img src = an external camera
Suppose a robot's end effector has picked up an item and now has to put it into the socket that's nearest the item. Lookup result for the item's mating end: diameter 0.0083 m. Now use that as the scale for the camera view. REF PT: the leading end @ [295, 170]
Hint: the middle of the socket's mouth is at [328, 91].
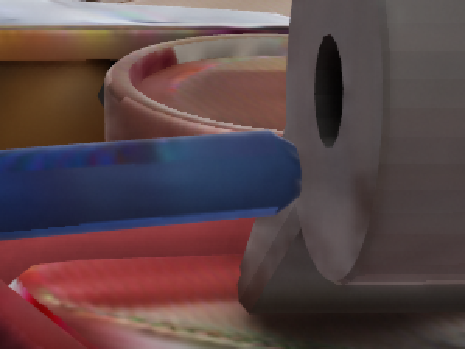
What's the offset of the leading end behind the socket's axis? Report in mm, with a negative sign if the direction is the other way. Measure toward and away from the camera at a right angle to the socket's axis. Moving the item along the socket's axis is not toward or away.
-5.0

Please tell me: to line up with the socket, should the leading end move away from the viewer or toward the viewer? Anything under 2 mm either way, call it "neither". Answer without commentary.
Away

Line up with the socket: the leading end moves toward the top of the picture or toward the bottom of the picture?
Up

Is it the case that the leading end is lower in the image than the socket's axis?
Yes

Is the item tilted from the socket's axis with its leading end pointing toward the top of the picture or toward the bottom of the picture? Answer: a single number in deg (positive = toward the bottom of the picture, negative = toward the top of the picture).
-5

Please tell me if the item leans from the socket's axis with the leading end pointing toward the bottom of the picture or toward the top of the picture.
Up

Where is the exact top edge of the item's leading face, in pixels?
[291, 132]

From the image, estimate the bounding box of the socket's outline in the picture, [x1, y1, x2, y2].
[314, 34, 343, 147]

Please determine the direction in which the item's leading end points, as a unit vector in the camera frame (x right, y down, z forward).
[1.00, -0.08, 0.06]

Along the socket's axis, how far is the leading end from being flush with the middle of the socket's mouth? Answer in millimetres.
4.4 mm

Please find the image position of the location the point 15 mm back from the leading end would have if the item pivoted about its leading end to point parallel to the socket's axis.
[133, 170]

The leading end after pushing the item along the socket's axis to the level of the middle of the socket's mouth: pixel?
[342, 170]

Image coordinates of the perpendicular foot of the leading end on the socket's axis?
[282, 91]
